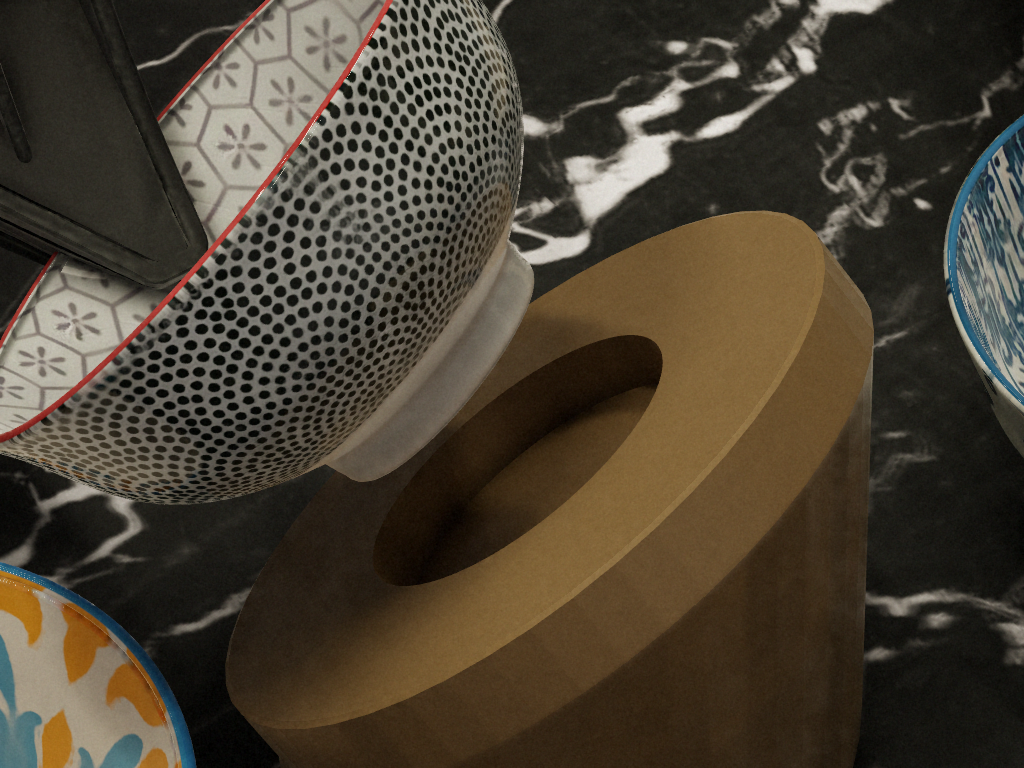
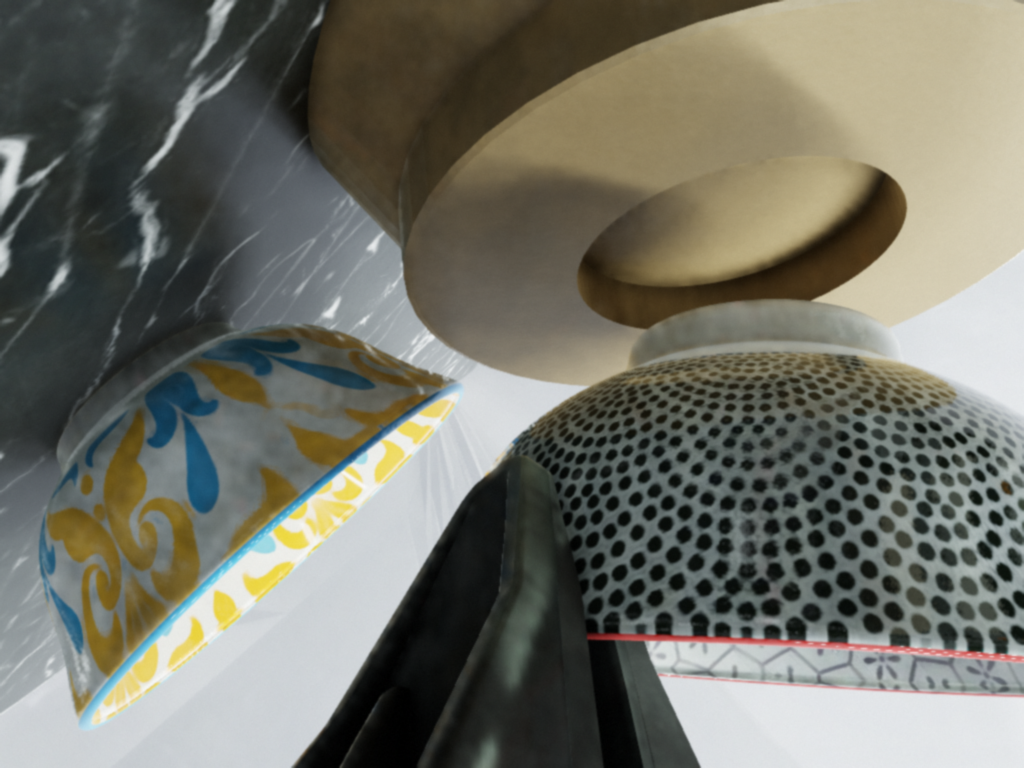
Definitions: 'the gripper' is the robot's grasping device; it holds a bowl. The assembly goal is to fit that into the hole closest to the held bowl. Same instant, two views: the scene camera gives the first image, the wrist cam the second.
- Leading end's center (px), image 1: (444, 374)
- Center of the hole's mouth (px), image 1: (515, 458)
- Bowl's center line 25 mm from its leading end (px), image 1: (336, 285)
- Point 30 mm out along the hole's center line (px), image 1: (412, 333)
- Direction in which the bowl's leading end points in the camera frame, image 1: [0.74, 0.61, 0.27]
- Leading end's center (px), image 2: (758, 352)
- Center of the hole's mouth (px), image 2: (736, 257)
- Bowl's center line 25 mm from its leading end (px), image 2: (762, 480)
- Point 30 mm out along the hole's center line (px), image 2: (771, 397)
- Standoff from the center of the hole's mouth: 20.6 mm
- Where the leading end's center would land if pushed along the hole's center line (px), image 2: (735, 258)
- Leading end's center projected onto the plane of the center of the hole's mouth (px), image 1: (515, 459)
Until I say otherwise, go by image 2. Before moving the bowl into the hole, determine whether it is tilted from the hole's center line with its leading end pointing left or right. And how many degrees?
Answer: 11.0° right
